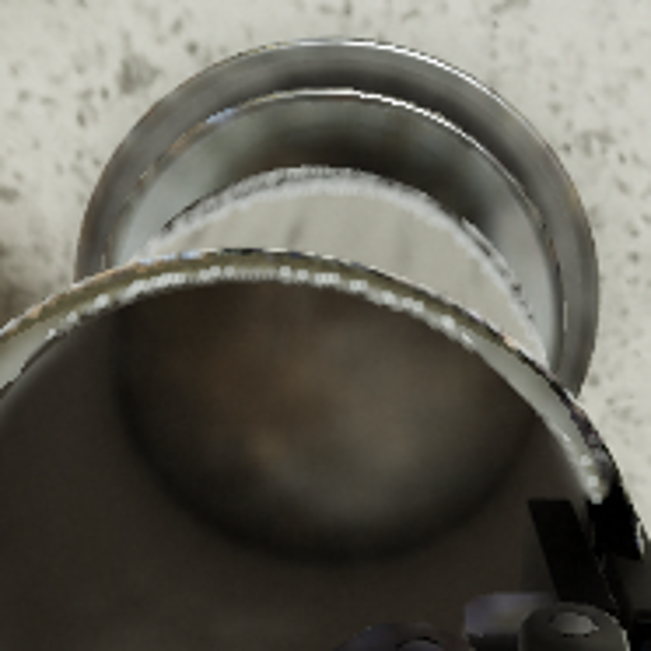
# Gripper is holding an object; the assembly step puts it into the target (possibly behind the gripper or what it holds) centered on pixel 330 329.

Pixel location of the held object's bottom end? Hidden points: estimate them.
[325, 376]
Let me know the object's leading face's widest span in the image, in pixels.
423 px
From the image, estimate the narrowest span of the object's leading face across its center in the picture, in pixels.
384 px
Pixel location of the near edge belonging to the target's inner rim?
[376, 104]
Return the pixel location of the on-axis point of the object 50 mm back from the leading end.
[295, 498]
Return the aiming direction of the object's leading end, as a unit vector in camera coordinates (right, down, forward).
[0.04, -0.38, 0.92]
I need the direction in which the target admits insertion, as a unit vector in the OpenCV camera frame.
[0.01, -0.33, 0.94]
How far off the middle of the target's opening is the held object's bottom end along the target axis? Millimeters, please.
Can't tell exactly at this size: roughly 15 to 41 mm. A closer look would help.
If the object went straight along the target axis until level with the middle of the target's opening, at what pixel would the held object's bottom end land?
[335, 327]
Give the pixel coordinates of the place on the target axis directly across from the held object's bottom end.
[320, 378]
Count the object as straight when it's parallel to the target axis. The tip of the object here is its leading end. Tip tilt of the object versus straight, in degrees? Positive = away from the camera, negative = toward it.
-4°
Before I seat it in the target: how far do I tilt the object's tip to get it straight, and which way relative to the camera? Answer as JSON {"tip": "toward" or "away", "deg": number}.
{"tip": "away", "deg": 4}
